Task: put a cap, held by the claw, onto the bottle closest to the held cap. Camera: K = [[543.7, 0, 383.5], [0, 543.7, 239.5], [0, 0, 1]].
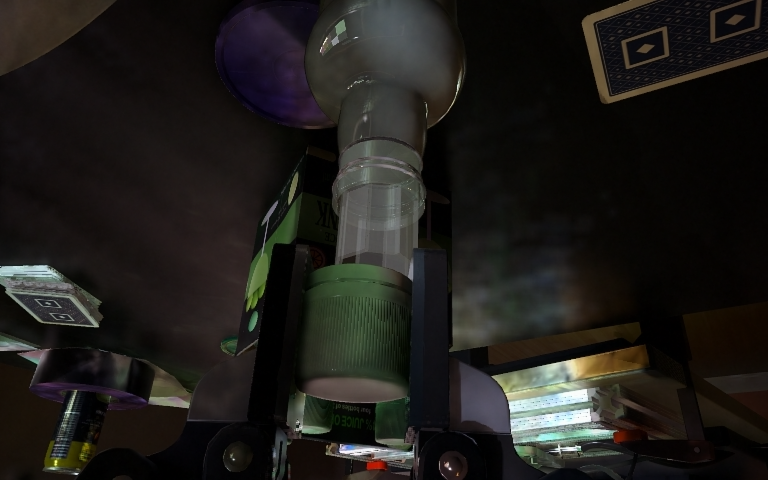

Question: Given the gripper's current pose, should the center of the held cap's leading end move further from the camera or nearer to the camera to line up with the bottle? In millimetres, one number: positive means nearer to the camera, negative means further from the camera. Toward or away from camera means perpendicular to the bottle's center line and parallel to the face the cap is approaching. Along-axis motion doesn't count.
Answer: -7.0
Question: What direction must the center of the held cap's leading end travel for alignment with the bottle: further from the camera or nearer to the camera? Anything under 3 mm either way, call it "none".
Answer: further
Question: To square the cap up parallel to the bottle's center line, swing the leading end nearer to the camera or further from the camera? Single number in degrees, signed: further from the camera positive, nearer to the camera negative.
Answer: +1
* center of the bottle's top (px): (375, 269)
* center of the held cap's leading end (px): (359, 287)
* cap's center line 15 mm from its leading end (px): (355, 353)
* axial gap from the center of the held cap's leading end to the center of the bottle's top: 8.3 mm
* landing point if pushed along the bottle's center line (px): (362, 254)
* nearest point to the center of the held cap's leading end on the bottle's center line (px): (373, 300)
